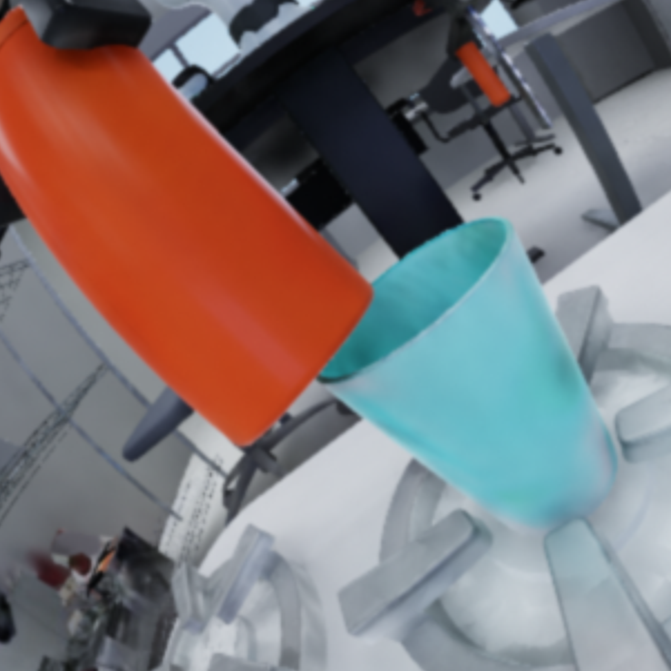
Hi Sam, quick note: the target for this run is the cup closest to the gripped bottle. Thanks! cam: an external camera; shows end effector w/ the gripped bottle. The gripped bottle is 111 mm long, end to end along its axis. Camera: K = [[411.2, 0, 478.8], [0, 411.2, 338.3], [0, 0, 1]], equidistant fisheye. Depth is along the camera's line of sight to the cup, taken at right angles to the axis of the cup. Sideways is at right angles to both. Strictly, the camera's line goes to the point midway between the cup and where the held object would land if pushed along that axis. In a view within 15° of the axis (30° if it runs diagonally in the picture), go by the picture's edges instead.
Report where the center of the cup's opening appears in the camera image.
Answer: x=404, y=289

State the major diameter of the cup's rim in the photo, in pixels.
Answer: 235 px

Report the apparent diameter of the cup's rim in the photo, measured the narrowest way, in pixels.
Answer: 70 px

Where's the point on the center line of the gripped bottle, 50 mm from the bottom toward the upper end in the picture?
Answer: x=120, y=172

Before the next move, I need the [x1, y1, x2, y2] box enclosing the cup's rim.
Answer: [316, 220, 506, 376]

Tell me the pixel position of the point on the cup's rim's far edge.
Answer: x=377, y=278

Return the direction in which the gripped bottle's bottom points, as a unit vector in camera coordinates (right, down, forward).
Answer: [0.65, 0.67, 0.36]

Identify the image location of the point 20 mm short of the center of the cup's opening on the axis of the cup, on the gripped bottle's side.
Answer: x=341, y=209

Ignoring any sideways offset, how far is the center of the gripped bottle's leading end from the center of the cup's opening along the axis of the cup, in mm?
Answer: 4.0 mm

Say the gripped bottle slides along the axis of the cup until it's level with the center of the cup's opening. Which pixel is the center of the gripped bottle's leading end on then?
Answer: x=321, y=383

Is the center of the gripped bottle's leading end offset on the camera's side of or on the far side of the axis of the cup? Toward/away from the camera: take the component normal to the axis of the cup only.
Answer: camera's side

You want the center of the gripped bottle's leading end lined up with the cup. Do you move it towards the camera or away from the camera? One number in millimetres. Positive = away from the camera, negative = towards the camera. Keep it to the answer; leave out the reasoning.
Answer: 8.5

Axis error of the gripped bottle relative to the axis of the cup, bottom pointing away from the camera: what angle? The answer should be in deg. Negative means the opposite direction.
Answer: -8

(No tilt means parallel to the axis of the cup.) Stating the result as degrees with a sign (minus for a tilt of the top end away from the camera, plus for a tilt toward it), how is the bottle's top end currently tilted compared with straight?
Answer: -8°

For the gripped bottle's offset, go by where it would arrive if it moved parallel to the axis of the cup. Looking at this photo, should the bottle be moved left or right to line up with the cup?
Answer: It should be moved right.

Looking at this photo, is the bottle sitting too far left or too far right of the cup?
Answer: It's sitting too far left.

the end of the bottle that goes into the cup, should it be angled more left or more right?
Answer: left

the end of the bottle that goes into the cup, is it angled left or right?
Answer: right

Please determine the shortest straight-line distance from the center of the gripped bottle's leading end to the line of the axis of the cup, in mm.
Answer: 24.4 mm
